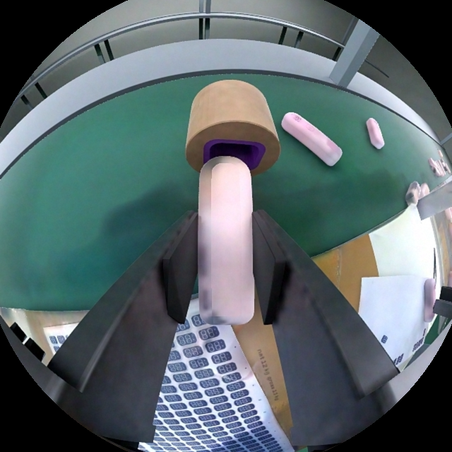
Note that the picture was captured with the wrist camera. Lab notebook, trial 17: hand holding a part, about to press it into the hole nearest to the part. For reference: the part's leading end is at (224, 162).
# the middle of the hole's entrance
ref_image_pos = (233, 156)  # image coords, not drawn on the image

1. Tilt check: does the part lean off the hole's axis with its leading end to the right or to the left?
right
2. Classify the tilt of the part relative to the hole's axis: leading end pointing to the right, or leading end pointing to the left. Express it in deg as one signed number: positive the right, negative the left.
2
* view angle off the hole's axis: 52 deg
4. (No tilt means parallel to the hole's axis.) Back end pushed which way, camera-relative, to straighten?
Toward the camera.
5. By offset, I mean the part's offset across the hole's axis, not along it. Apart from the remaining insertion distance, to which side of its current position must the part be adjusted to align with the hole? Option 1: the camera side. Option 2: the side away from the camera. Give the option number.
1
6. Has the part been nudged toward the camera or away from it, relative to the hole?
Away from it
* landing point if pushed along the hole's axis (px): (224, 158)
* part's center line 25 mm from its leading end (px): (225, 199)
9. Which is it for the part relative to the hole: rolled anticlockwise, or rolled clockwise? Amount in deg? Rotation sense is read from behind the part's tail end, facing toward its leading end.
6 deg anticlockwise
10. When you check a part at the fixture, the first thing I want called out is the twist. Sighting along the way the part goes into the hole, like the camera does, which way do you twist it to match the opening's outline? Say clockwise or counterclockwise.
clockwise
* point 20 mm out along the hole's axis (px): (235, 183)
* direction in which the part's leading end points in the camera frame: [-0.01, -0.99, 0.15]
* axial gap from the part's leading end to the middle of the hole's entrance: 3.0 mm
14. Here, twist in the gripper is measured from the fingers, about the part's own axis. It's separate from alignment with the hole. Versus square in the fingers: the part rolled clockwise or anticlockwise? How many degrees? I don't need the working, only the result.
2 deg clockwise
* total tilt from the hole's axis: 6 deg
